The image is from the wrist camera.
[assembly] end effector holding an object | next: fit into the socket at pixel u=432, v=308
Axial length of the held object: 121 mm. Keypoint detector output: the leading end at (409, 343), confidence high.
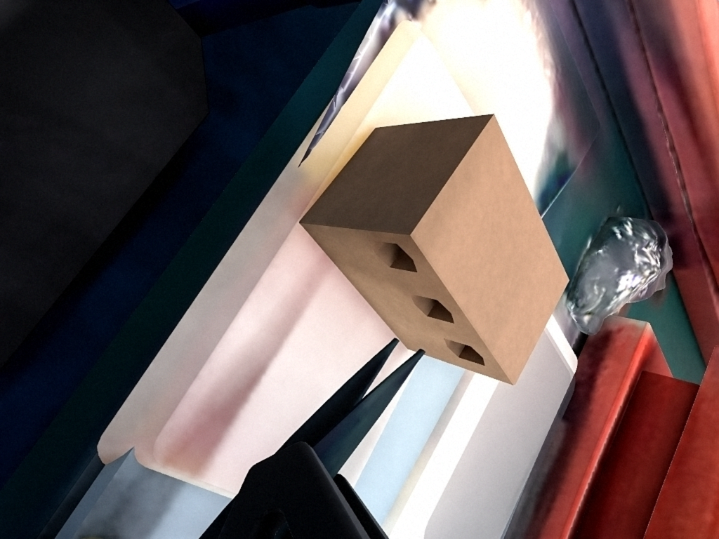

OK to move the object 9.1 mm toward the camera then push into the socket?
No. That move goes the wrong way. Tilt the object's tail end 8° right, pivoting on its leading end. Shift the object 9.1 mm away from the camera. Then push it straight in.

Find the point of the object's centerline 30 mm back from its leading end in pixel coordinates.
(328, 438)

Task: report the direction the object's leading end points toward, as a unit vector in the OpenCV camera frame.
[0.66, -0.68, 0.32]

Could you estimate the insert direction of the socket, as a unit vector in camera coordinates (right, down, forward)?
[0.55, -0.76, 0.35]

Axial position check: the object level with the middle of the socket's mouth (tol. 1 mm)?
No

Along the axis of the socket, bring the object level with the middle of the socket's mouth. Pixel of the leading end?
(438, 298)
